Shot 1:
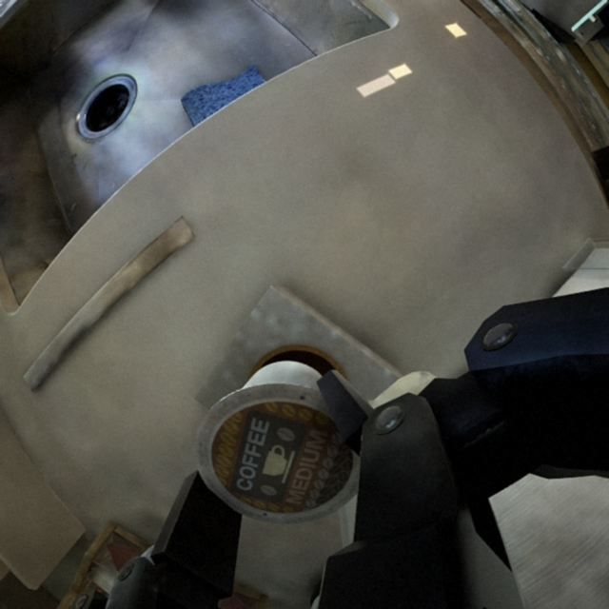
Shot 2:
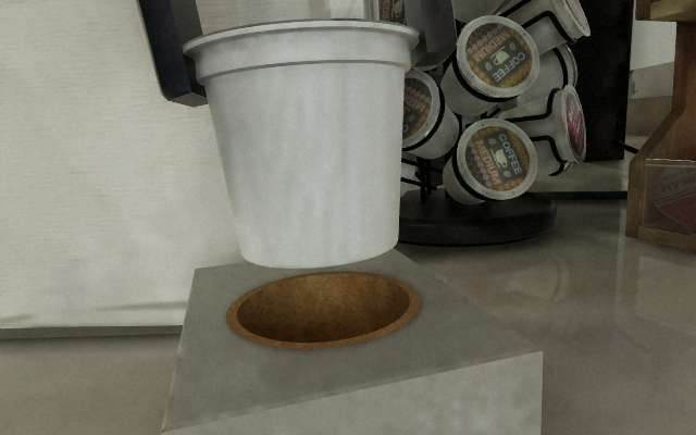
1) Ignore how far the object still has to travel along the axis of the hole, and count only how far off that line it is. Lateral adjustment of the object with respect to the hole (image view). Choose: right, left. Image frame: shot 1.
Right

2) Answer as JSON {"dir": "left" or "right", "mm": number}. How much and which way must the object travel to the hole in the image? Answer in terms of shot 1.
{"dir": "right", "mm": 3.7}

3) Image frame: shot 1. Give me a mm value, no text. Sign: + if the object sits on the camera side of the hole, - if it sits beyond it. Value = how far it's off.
2.6

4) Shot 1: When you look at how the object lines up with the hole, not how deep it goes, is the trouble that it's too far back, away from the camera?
No

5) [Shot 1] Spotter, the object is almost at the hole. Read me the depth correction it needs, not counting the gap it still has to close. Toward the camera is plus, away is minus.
-2.6 mm
